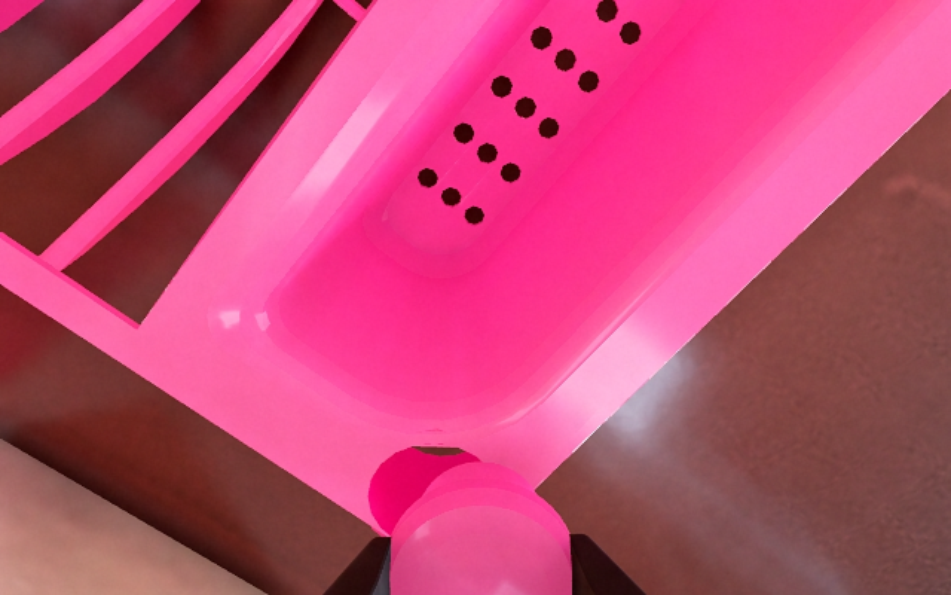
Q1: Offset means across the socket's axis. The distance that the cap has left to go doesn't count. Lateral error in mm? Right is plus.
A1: 8.3 mm

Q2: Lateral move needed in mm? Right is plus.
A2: -8.3 mm

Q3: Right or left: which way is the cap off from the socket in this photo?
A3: It's off to the right.

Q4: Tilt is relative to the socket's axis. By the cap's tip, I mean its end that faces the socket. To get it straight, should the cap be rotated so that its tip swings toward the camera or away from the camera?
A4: Toward the camera

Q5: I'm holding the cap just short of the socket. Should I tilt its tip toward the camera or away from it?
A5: Toward the camera.

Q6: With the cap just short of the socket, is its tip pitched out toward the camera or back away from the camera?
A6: Back away from the camera
